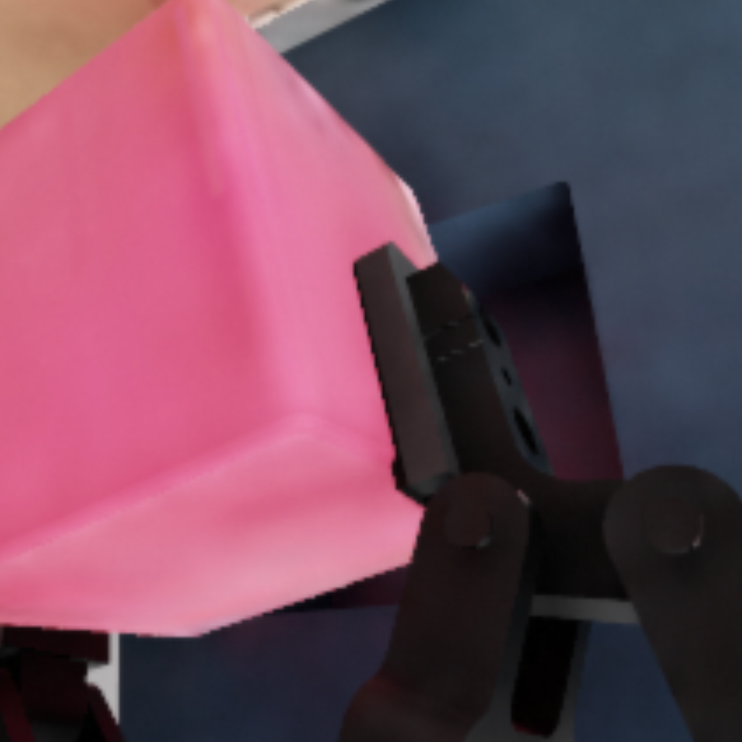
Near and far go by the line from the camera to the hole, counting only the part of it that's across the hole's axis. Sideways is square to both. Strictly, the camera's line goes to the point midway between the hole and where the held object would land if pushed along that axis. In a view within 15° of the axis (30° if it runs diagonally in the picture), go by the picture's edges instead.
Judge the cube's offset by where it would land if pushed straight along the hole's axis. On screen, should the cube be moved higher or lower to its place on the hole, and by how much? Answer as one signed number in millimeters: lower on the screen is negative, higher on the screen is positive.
+9.9 mm
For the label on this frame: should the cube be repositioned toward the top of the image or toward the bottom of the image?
Top
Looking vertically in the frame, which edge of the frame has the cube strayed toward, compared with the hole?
The bottom edge
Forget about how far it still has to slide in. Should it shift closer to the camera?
Yes
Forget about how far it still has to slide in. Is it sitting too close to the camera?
No
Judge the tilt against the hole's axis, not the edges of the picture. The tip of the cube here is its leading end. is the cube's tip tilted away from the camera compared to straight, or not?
no
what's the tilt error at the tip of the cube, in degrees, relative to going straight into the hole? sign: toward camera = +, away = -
+2°
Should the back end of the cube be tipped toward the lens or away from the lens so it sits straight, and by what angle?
Toward the lens, 2°
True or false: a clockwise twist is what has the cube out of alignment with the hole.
False
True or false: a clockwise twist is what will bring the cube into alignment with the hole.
True
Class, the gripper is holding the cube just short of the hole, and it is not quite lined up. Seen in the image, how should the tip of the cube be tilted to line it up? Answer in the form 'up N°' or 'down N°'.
up 2°
